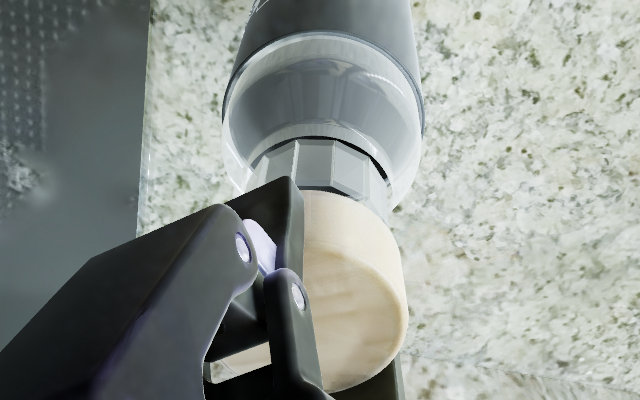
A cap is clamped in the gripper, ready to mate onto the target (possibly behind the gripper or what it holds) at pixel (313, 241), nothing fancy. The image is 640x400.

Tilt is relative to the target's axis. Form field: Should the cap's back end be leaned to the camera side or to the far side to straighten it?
The back end should be leaned 2° to the far side.
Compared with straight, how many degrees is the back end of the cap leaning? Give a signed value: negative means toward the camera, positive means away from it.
-2°
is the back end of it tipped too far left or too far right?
right
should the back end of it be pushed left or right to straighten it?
left
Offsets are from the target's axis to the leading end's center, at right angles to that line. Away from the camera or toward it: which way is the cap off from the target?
toward
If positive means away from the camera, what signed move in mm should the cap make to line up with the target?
+3.4 mm
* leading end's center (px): (306, 266)
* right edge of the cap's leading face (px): (399, 272)
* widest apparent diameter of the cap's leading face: 188 px
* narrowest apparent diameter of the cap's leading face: 146 px
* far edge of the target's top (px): (308, 296)
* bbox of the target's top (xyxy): [238, 179, 388, 296]
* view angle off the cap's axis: 39°
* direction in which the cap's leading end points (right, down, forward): [0.00, -0.56, 0.83]
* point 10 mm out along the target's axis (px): (311, 264)
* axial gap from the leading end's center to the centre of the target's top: 15.1 mm
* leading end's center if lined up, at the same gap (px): (310, 277)
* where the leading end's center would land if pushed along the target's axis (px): (309, 231)
